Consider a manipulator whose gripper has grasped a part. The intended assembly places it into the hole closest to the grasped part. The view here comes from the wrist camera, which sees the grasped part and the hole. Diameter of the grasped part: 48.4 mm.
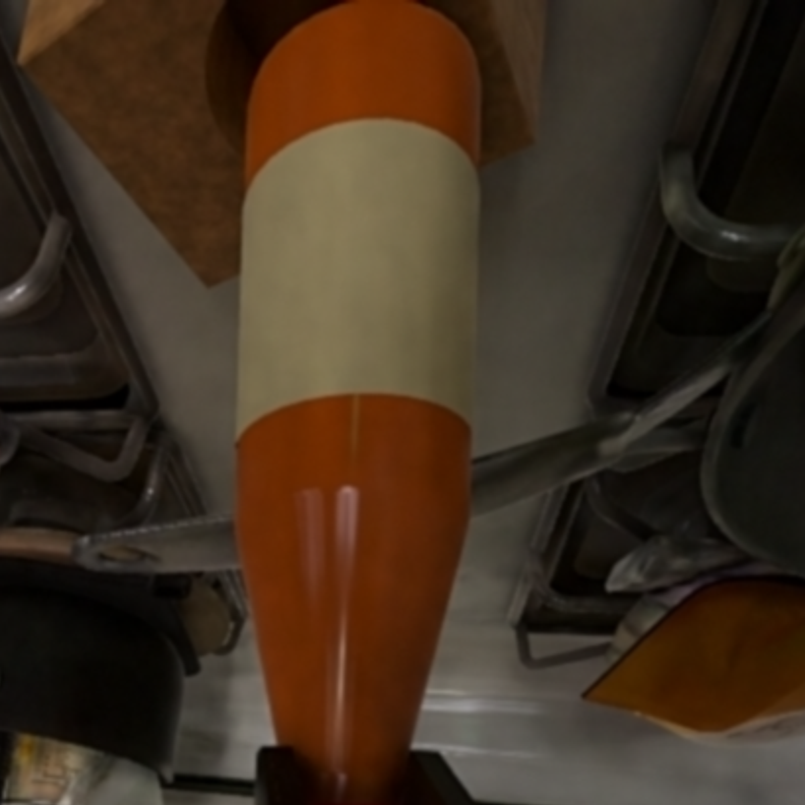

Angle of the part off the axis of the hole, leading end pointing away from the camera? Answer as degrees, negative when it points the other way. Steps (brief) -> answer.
If it were straight, the part would be seen about 40° from end-on
It's seen about 49° from end-on
Its rear end leans 49 - 40 = 9° further from the camera, so its leading end points nearer to the camera
So: -9

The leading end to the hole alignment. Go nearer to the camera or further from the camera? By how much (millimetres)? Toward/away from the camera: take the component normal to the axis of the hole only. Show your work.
Leading end at (361, 97), hole at (319, 83)
Gap along the axis ≈ 4.0 mm
Pushed straight in, it lands at (363, 82)
Its miss has a component of 5.1 px nearer to the camera
Scale that way ≈ 4.82 px/mm
Offset = 5.1 / 4.82 = 1.1 mm
So: 1.1 mm further

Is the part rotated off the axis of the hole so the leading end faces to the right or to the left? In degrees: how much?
6 degrees left

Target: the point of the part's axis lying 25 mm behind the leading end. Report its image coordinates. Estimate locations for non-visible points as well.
(358, 214)
